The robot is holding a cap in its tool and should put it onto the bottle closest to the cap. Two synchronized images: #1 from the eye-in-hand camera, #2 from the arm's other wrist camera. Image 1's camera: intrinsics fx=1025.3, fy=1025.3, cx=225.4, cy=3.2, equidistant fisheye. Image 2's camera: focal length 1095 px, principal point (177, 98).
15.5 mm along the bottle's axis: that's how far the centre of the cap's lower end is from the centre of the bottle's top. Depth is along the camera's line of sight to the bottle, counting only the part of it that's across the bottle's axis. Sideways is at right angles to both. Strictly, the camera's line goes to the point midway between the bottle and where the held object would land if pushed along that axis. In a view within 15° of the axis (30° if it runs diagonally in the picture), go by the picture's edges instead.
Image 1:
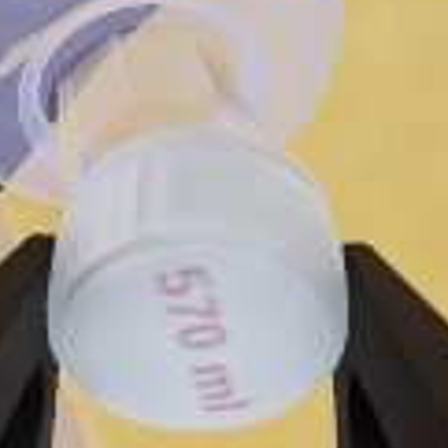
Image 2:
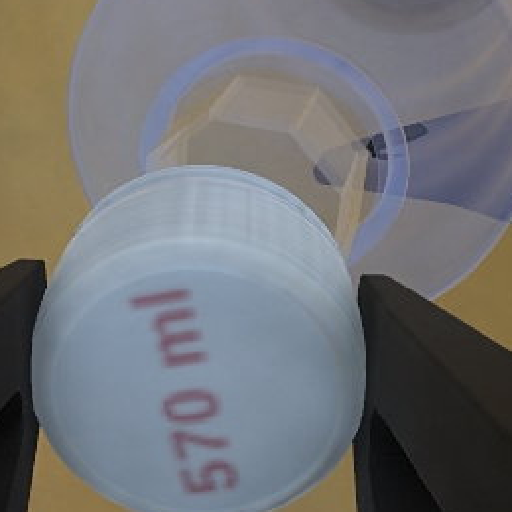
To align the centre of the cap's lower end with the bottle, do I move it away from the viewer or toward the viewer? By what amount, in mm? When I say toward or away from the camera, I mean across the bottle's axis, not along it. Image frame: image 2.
Toward, 3 mm
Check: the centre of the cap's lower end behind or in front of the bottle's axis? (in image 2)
Behind
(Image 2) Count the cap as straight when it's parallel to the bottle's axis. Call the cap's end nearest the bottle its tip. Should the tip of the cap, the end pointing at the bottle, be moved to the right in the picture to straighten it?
Yes
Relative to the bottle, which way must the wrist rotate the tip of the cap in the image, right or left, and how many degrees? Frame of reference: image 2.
Right, 13 degrees
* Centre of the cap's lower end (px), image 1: (198, 232)
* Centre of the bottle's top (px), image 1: (167, 172)
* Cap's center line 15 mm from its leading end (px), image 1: (197, 321)
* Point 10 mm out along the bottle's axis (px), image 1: (183, 221)
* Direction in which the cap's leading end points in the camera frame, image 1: [-0.01, -0.48, 0.88]
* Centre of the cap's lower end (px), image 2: (203, 294)
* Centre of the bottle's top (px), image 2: (242, 214)
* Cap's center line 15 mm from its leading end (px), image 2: (197, 373)
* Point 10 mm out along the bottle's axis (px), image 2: (222, 249)
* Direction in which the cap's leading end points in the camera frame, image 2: [0.06, -0.35, 0.94]
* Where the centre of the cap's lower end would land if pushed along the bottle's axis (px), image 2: (236, 236)
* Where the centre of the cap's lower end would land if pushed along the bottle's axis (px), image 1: (172, 153)
